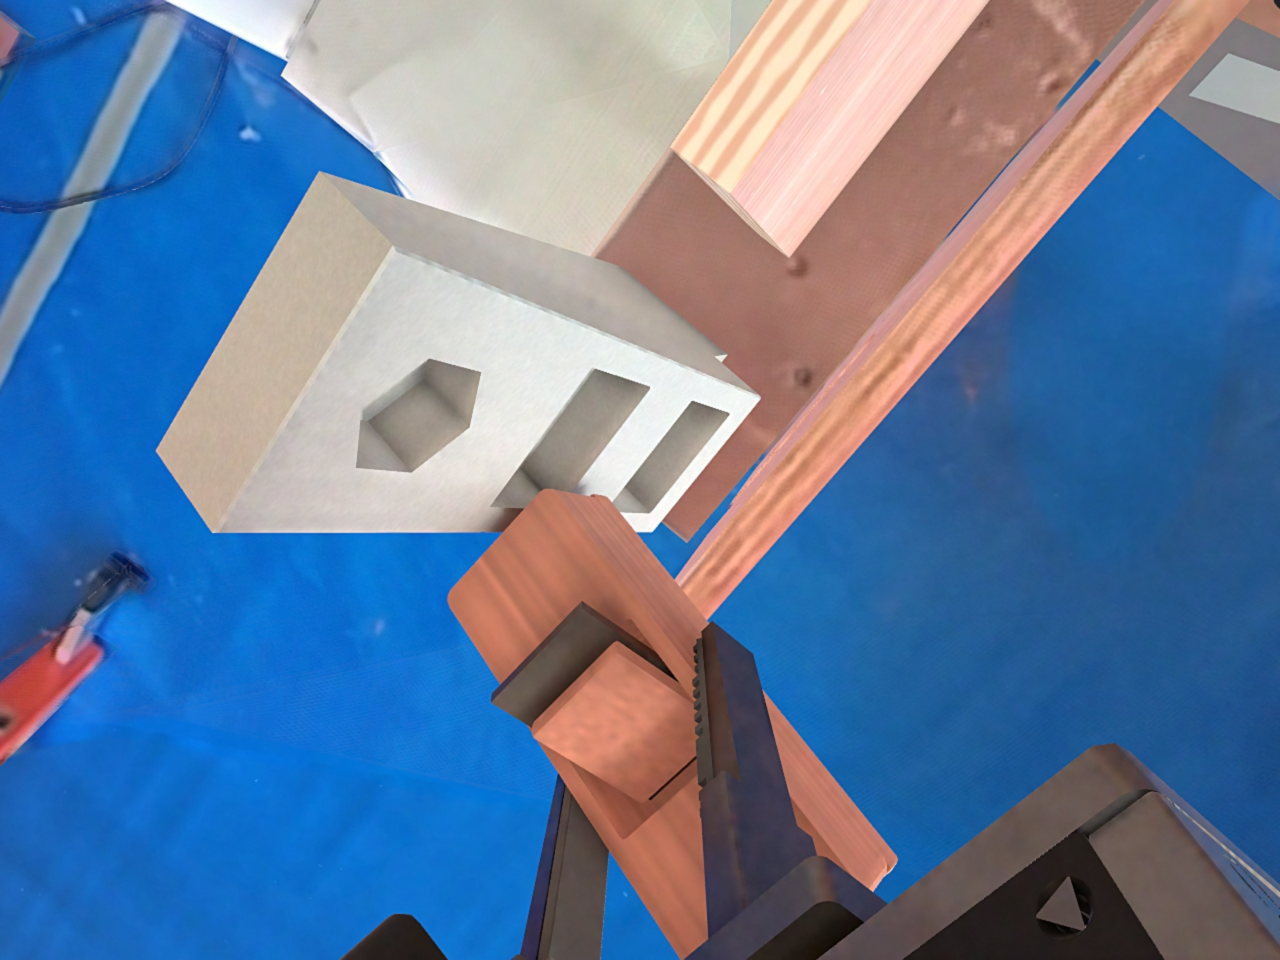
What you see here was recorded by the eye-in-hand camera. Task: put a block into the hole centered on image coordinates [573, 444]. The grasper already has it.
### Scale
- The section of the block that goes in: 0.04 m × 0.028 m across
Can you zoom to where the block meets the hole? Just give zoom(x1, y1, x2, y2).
zoom(290, 270, 860, 840)
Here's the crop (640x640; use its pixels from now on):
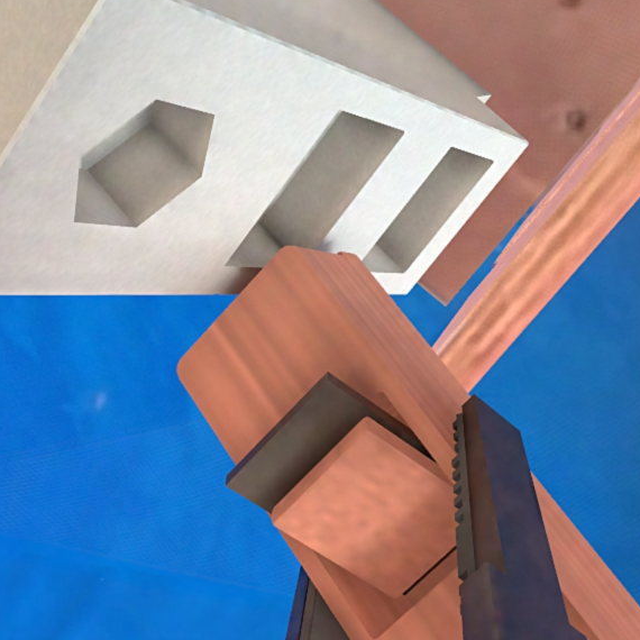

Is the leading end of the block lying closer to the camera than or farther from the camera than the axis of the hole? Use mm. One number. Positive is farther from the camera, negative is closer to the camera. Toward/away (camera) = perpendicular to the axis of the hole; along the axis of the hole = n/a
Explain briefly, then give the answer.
Leading end at (267, 308), hole at (318, 196)
Gap along the axis ≈ 4.1 mm
Pushed straight in, it lands at (256, 295)
Its miss has a component of 31.1 px farther from the camera
Scale that way ≈ 2.01 px/mm
Offset = 31.1 / 2.01 = 15.5 mm
Answer: 15.5

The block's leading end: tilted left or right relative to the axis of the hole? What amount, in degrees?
right, 5°

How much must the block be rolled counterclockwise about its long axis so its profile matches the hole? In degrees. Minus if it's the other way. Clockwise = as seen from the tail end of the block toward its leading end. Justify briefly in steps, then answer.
Across its leading end, its midline runs from (212, 367) to (324, 246)
Matched to the hole, that would run from (214, 367) to (322, 245)
So it's rolled about 3° clockwise
Answer: 3

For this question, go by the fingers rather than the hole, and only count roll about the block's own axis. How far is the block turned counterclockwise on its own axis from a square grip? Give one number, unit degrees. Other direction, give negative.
-1

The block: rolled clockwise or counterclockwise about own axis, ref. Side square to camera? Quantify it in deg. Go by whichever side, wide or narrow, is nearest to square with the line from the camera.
counterclockwise, 26°
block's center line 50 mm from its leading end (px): (398, 487)
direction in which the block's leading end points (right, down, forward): [-0.59, -0.70, 0.40]
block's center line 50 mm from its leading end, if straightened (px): (414, 474)
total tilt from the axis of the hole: 5°
